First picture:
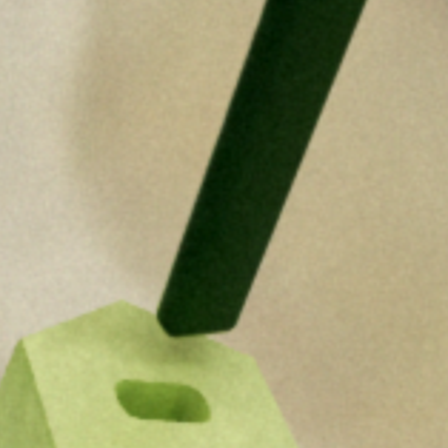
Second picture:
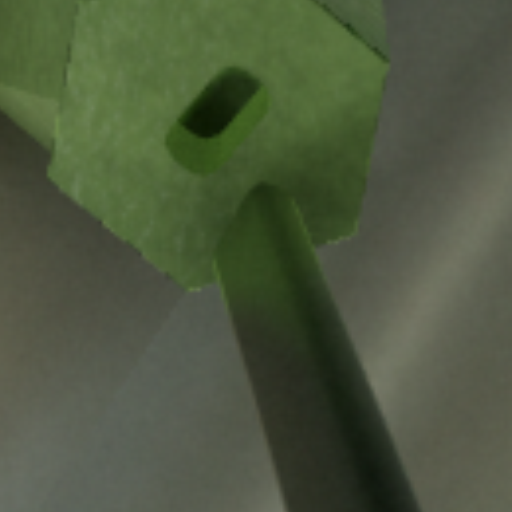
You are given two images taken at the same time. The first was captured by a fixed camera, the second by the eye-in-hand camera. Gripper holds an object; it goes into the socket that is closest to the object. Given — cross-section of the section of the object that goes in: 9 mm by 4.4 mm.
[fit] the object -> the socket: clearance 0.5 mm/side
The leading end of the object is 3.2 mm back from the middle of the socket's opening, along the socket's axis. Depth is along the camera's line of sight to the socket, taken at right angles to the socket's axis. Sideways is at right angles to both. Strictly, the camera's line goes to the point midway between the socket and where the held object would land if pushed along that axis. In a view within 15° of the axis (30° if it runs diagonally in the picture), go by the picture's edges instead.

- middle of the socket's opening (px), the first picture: (163, 401)
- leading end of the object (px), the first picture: (193, 328)
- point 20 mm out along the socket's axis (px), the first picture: (243, 246)
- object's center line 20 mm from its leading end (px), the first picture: (254, 165)
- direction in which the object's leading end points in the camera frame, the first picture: [-0.20, 0.79, 0.58]
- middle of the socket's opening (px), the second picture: (218, 121)
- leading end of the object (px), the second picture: (252, 228)
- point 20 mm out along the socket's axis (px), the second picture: (212, 175)
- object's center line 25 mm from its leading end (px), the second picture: (277, 299)
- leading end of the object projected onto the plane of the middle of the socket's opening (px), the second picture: (252, 219)
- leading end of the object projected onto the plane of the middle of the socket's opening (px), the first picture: (181, 350)
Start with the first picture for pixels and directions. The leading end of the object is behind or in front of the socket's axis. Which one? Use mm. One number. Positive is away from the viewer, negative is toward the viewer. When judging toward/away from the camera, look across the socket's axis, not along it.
9
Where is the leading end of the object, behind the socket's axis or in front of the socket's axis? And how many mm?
9 mm behind
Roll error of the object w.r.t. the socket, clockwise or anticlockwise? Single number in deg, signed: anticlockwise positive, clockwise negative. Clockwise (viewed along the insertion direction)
10.5
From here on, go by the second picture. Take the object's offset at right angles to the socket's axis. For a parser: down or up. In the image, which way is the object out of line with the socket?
down
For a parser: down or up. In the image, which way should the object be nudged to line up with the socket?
up
